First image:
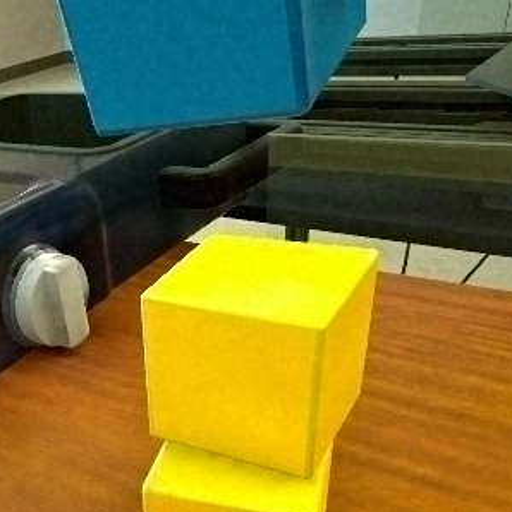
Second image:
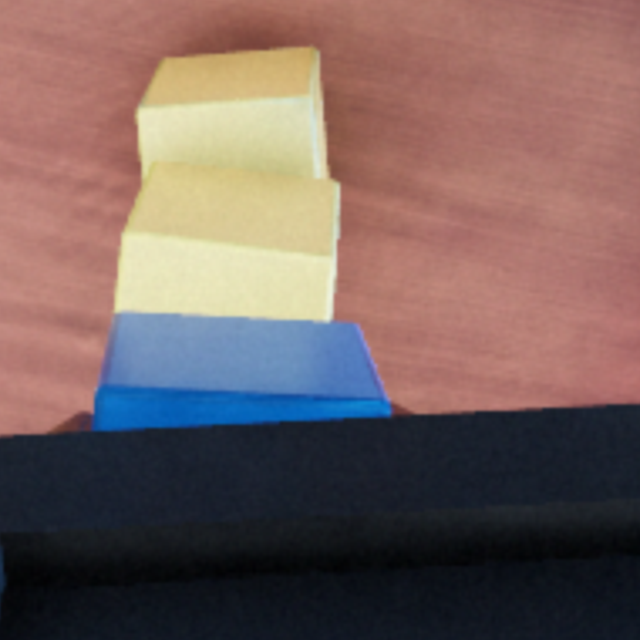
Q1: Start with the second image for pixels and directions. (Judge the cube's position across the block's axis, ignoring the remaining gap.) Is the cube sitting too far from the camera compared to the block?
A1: No
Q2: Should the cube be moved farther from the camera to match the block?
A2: Yes
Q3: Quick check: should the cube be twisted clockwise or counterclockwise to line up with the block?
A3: clockwise
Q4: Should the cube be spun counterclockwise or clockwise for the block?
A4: Clockwise
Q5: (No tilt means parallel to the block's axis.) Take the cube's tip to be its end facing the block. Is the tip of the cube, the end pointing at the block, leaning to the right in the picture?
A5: No
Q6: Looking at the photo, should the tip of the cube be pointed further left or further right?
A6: It should be pointed further right.
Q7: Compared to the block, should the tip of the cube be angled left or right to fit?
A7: Right.
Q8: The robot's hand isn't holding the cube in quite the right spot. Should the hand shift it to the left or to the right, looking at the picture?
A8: It should shift it to the left.
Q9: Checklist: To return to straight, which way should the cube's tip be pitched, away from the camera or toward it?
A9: The tip should be pitched 12° toward the camera.
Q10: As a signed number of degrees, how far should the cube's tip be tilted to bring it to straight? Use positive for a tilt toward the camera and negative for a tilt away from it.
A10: +12°
